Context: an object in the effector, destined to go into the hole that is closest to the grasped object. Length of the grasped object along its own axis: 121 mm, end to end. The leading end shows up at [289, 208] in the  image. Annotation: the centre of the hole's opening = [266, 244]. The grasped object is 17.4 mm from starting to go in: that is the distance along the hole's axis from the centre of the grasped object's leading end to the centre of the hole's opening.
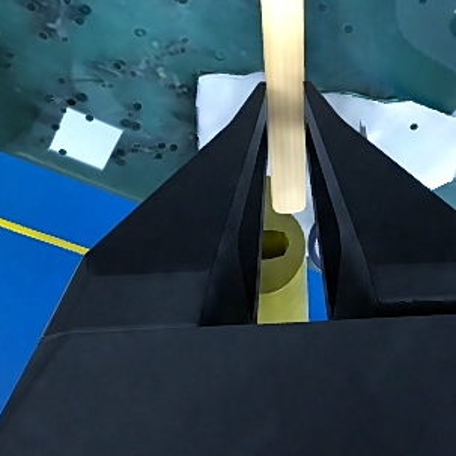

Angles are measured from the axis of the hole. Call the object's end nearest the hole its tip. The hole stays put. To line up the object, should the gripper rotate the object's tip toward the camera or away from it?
Rotate the tip 5° away from the camera.
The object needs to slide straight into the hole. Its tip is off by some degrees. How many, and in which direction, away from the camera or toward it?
5 degrees, toward the camera.
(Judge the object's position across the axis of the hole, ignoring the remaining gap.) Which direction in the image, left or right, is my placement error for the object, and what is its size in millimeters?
Right, 11.7 mm
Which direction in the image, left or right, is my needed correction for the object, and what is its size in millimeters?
Left, 11.7 mm
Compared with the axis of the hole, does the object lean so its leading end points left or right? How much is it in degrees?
2° left
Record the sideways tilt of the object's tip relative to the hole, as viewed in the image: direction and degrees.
Left, 2°
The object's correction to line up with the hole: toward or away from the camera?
Toward
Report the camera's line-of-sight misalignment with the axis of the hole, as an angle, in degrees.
32
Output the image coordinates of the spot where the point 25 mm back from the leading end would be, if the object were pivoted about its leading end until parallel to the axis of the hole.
[286, 164]
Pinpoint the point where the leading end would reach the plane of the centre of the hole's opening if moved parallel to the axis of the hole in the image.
[290, 235]
